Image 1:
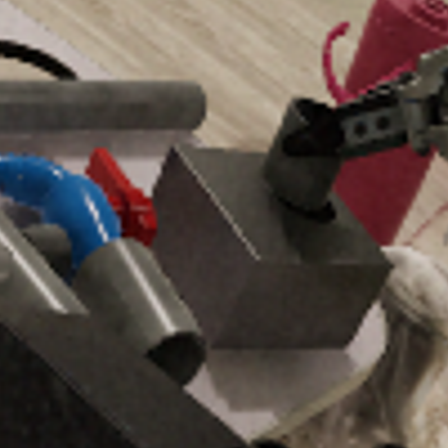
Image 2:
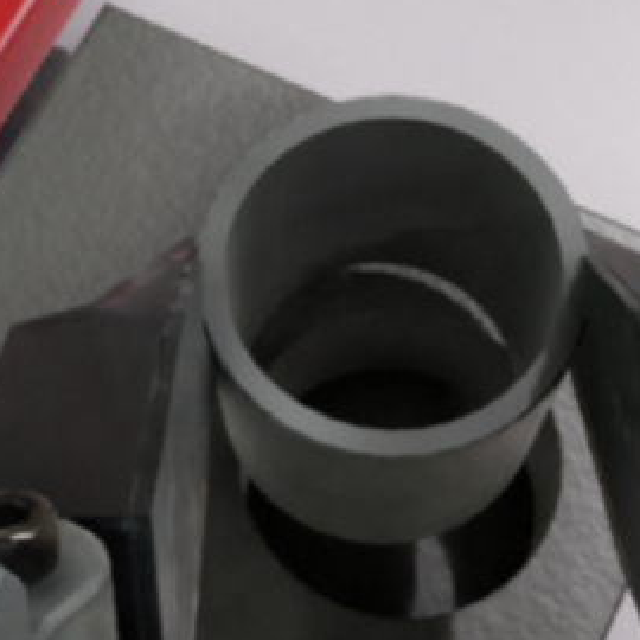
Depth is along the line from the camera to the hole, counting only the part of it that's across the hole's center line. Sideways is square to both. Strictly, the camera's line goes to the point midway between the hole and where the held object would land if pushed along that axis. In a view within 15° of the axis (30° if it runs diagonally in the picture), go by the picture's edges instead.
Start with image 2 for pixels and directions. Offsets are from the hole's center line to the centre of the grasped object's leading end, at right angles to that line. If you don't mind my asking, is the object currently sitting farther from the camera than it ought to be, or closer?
farther
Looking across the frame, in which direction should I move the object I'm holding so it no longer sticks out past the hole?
To the right.
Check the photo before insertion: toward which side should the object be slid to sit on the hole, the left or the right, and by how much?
The right, 3.4 mm
